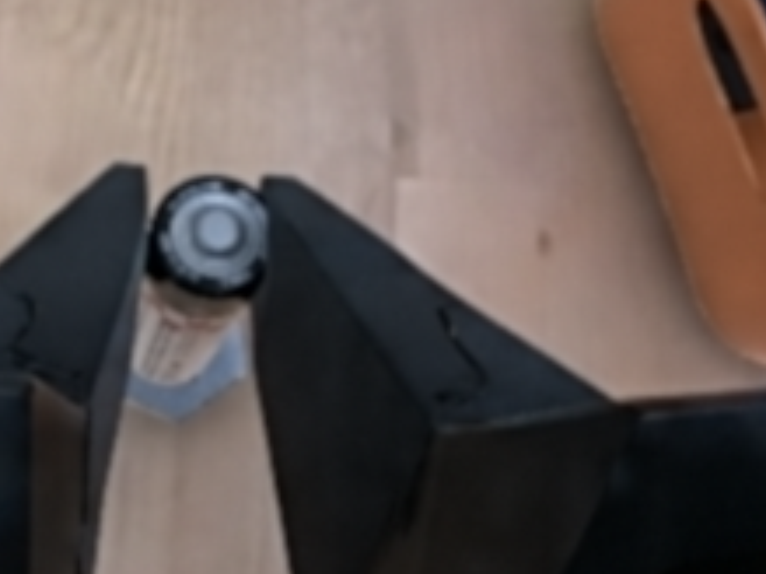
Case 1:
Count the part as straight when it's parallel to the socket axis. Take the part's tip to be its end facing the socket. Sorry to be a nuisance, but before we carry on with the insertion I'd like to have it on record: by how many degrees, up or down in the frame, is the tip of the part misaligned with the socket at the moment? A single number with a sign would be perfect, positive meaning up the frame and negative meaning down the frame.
-8.5°
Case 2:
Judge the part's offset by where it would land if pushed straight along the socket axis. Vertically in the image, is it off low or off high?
Low
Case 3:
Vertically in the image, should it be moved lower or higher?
Higher
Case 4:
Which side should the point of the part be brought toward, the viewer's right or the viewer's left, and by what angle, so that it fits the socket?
The viewer's right, 4.4°
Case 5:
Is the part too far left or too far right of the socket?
left
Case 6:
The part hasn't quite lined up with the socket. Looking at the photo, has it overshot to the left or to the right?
It has overshot to the left.
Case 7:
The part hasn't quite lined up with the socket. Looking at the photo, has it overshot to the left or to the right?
It has overshot to the left.
